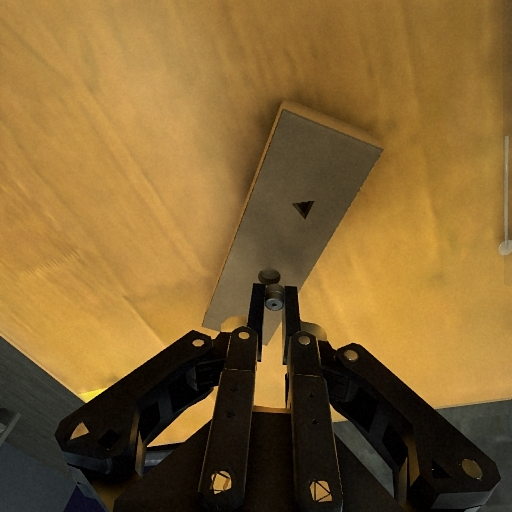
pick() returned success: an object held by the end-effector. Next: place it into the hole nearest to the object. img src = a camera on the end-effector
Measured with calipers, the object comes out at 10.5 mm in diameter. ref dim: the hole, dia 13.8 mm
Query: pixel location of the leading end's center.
(275, 289)
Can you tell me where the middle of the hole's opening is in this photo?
(269, 277)
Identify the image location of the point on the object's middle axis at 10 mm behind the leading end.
(274, 303)
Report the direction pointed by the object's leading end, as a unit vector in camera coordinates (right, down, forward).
[0.09, -0.66, 0.75]
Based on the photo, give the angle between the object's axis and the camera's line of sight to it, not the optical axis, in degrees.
47 degrees
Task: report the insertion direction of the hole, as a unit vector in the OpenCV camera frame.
[0.08, -0.58, 0.81]
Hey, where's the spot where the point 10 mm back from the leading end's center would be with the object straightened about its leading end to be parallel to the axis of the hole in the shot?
(274, 302)
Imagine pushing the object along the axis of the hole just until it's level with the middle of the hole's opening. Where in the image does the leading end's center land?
(276, 269)
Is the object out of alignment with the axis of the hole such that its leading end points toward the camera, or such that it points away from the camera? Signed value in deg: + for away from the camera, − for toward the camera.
-5
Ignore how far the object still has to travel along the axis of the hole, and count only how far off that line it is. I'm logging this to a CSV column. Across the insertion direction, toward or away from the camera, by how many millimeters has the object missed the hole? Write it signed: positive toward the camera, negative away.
6.4
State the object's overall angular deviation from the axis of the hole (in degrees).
5 degrees
